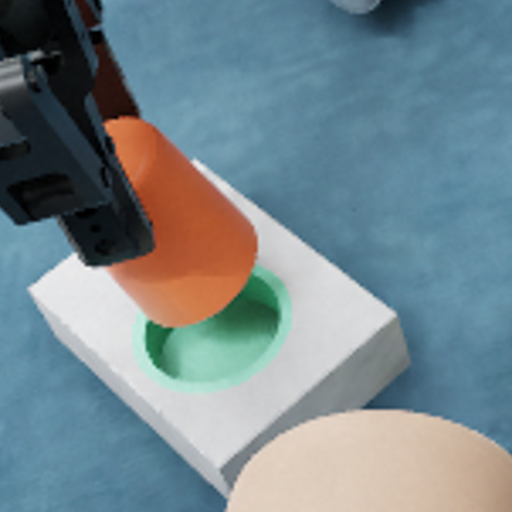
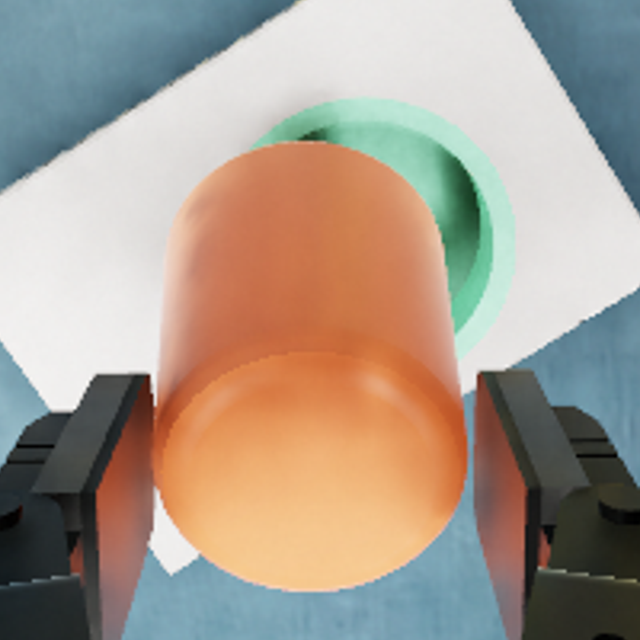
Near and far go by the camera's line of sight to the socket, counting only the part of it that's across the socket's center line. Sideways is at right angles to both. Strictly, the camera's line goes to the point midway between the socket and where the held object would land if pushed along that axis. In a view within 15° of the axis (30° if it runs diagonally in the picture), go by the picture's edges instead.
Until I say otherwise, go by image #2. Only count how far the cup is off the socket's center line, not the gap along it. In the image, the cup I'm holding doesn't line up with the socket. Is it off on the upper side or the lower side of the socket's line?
upper
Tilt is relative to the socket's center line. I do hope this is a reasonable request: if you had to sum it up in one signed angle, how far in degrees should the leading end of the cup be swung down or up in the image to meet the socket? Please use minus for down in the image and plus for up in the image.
-15°
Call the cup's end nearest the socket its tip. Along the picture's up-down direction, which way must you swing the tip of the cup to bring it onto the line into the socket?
Downward
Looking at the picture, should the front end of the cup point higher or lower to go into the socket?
lower
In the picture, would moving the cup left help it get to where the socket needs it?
No
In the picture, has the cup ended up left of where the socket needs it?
Yes
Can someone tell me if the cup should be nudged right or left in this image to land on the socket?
It should be nudged right.
